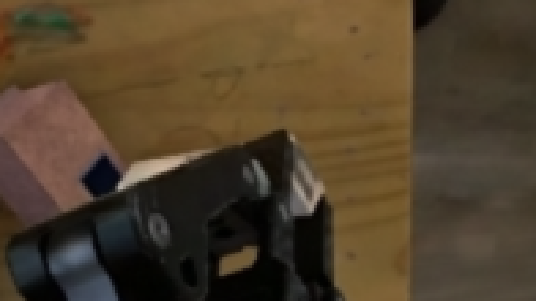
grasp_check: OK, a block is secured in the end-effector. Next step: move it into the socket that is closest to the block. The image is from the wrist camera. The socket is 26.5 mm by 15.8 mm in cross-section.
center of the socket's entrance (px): (111, 191)
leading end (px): (142, 197)
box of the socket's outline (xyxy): [80, 153, 139, 229]
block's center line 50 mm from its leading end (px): (243, 184)
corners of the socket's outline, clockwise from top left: (104, 153), (139, 201), (118, 229), (80, 180)
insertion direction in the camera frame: [-0.80, 0.15, 0.59]
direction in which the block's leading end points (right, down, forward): [-0.82, 0.18, 0.55]
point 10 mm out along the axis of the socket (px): (128, 189)
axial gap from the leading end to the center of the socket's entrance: 13.9 mm
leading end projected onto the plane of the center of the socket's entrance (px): (118, 199)

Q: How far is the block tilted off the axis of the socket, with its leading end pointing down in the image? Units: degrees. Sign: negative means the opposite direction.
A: +1

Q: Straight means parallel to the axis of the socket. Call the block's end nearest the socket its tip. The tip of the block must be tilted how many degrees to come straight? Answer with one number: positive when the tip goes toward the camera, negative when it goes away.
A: -2°

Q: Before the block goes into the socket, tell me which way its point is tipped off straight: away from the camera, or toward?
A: Toward

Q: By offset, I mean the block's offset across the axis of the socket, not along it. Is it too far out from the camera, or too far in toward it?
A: Too far out from the camera, 3.3 mm.
